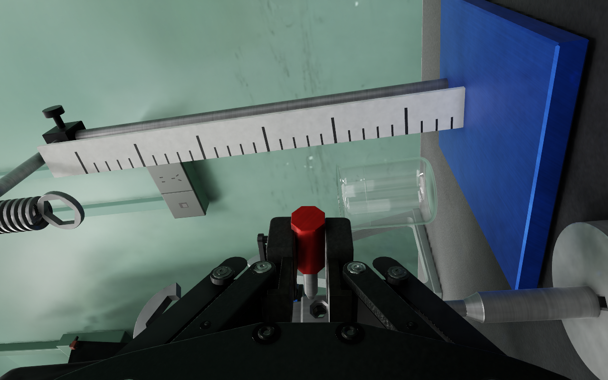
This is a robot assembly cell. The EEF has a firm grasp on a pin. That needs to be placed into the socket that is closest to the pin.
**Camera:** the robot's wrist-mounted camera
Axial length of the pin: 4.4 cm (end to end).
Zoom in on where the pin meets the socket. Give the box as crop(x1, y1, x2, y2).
crop(240, 240, 340, 340)
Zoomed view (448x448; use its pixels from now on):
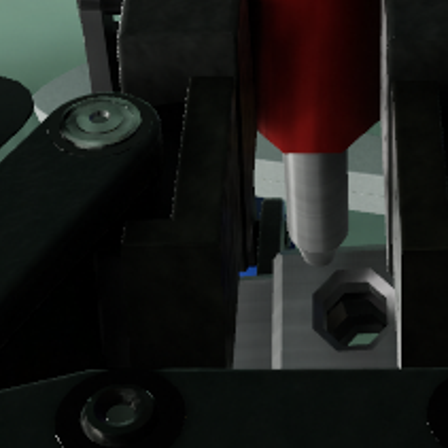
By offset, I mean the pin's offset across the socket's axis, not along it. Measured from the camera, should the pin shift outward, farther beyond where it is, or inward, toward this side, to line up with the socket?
Inward
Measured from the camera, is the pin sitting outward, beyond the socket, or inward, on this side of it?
Outward
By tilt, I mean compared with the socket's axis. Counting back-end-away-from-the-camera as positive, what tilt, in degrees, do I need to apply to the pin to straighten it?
-5 degrees
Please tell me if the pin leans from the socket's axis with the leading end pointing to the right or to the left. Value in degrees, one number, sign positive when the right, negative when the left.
-9
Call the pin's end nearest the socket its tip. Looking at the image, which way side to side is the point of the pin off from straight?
Left
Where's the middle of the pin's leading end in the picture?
(319, 253)
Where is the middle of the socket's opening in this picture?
(353, 309)
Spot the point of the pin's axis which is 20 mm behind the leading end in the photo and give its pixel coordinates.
(313, 112)
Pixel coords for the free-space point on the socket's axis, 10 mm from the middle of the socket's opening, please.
(338, 260)
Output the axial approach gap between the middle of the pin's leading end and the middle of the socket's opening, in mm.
3 mm
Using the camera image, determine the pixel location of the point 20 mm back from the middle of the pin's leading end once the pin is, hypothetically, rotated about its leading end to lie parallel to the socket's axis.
(281, 143)
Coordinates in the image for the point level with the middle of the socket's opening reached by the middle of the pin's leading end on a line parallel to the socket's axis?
(324, 270)
